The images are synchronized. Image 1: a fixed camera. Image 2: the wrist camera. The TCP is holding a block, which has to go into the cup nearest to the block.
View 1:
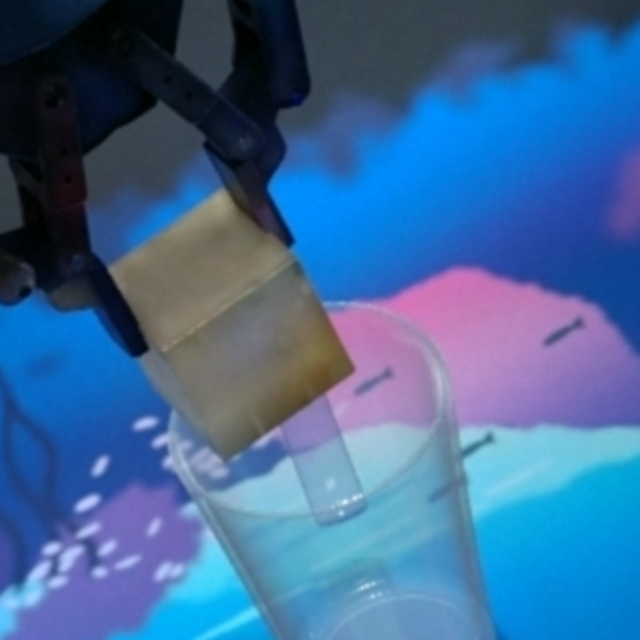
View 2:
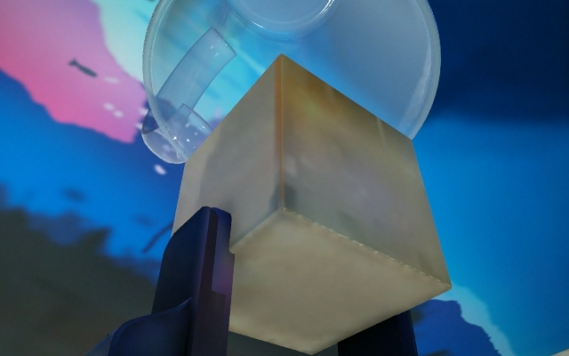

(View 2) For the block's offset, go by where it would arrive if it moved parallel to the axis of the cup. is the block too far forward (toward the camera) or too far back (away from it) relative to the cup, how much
too far back, 15 mm

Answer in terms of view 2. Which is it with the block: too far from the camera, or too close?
Too far from the camera, 15 mm.

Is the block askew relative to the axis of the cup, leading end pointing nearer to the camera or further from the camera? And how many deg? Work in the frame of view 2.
8.2° nearer

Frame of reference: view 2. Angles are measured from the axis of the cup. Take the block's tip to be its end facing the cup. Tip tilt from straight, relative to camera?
8.2° toward the camera.

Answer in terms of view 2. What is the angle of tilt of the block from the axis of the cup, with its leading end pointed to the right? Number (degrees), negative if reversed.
+1.3

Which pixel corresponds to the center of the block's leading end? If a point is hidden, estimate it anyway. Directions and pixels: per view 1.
(254, 380)

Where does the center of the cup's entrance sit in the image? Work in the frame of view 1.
(306, 406)

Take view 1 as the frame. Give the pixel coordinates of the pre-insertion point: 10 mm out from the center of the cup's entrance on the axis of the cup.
(299, 385)

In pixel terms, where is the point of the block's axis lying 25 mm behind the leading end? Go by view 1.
(224, 325)

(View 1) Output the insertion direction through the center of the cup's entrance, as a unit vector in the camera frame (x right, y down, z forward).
[0.29, 0.65, 0.71]

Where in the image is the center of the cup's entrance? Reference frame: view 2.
(292, 91)

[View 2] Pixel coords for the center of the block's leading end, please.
(295, 151)

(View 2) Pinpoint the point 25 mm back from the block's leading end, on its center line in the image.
(298, 215)

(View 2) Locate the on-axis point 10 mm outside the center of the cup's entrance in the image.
(293, 108)

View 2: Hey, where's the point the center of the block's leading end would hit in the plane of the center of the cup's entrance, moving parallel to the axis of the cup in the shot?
(294, 132)

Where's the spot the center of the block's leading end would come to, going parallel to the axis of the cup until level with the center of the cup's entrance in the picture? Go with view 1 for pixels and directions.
(262, 403)
